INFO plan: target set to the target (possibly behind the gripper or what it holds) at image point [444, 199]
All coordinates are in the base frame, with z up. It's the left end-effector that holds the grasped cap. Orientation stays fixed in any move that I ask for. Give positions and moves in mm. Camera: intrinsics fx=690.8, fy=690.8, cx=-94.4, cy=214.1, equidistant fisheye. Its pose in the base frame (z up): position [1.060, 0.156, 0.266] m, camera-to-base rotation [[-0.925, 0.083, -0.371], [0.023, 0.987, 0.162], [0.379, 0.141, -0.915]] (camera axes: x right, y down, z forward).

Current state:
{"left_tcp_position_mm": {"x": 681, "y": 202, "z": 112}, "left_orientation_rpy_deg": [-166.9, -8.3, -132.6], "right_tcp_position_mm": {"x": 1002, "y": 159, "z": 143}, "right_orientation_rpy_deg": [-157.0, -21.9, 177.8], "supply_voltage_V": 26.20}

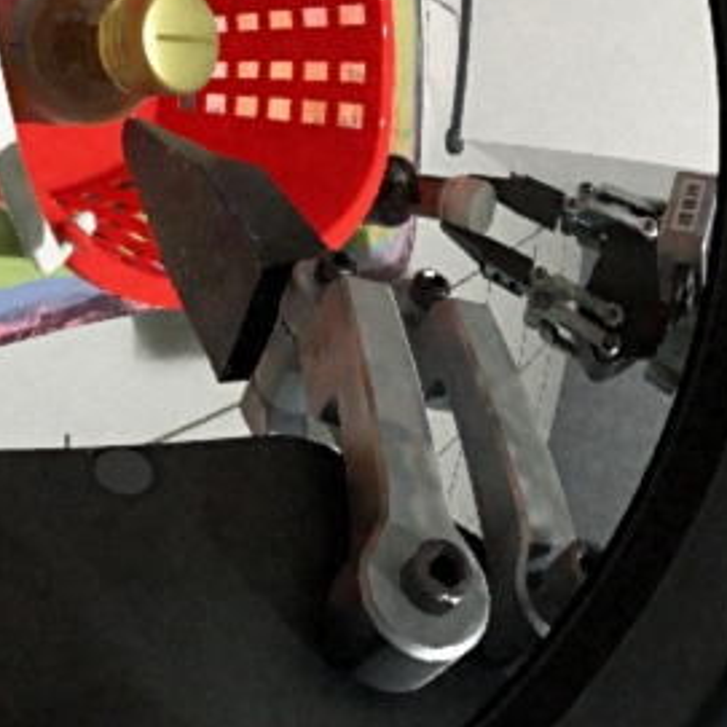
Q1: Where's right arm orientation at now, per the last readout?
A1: [-157.0, -21.9, 177.8]

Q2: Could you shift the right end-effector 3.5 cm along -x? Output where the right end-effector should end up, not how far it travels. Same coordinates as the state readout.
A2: {"x": 967, "y": 159, "z": 143}
